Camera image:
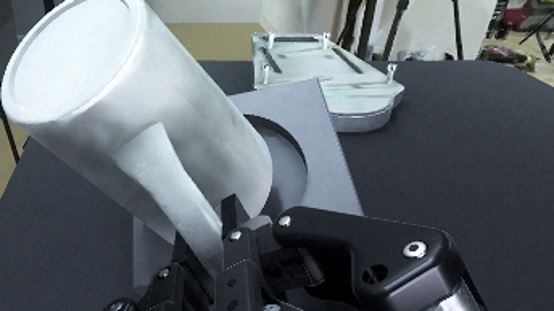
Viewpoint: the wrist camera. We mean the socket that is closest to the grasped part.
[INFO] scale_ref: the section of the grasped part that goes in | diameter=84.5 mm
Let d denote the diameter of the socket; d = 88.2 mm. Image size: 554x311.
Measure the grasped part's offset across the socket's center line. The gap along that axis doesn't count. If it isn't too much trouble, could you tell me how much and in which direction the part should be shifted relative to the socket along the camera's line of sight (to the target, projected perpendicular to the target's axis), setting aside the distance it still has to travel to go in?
3.0 mm away from the camera
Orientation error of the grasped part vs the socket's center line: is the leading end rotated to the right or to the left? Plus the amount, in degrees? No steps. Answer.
right, 13 degrees
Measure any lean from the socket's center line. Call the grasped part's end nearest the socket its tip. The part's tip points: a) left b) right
b
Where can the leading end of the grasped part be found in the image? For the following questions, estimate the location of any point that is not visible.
(206, 179)
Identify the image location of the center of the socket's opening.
(235, 172)
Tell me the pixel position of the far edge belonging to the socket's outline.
(213, 119)
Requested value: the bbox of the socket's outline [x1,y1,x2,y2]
[167, 114, 307, 241]
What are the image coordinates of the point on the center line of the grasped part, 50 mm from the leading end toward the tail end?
(165, 140)
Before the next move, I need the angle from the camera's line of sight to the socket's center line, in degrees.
28 degrees
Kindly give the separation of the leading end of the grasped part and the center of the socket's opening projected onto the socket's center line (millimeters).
10.5 mm
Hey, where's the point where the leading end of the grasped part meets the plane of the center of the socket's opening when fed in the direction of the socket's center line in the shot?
(209, 186)
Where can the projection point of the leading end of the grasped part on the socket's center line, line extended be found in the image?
(232, 164)
